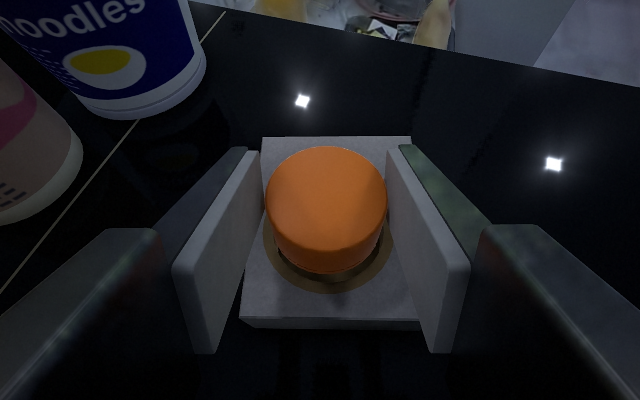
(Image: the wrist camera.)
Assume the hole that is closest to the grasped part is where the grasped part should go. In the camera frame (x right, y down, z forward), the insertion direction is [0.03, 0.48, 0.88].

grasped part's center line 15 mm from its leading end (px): [326, 197]
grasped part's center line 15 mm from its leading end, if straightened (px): [325, 198]
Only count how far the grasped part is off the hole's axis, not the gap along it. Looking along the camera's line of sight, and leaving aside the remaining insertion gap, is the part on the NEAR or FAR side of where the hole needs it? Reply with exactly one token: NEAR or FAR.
NEAR
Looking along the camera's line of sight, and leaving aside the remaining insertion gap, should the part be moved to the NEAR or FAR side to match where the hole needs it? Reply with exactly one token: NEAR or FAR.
FAR
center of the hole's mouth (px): [328, 227]
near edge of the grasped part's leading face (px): [328, 274]
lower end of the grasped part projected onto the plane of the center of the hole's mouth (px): [326, 235]
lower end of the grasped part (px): [326, 222]
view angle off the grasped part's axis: 25°
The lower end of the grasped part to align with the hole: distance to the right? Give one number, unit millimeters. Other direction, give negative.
+0.5
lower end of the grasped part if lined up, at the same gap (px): [327, 213]
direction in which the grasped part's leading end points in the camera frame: [0.02, 0.48, 0.87]
